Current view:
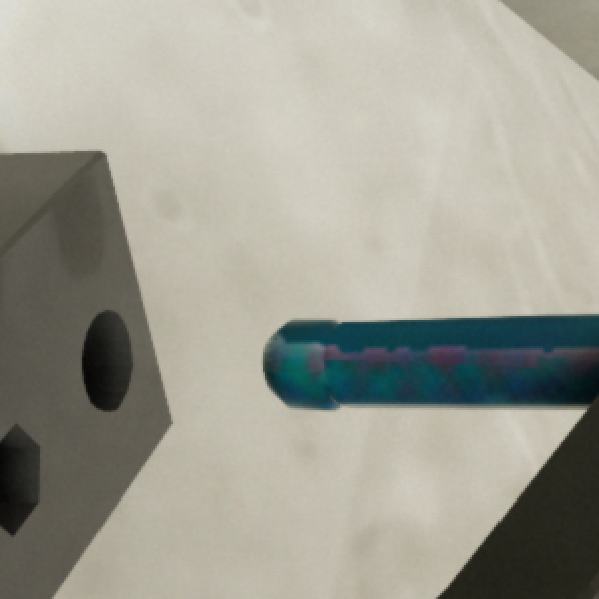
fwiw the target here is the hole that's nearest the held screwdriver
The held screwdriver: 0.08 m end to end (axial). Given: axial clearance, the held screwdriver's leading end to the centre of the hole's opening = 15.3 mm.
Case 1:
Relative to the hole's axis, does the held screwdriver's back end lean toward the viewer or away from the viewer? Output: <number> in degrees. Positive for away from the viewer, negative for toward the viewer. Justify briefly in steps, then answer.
If it were straight, the held screwdriver would be seen about 68° from end-on
It's seen about 64° from end-on
Its back end leans 68 - 64 = 4° toward the viewer, so its leading end points away from the viewer
Final answer: -4

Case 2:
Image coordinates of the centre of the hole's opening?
(107, 361)

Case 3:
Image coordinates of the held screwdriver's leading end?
(272, 363)

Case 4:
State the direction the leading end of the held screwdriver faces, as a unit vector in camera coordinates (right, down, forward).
[-0.98, 0.04, 0.20]

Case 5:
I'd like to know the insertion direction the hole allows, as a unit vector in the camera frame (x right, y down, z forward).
[-0.99, 0.03, 0.13]

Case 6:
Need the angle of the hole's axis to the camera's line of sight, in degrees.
63

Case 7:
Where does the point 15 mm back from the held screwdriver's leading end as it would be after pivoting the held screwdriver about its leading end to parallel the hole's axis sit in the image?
(438, 361)

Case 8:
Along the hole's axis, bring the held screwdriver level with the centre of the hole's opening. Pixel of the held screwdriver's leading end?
(107, 366)
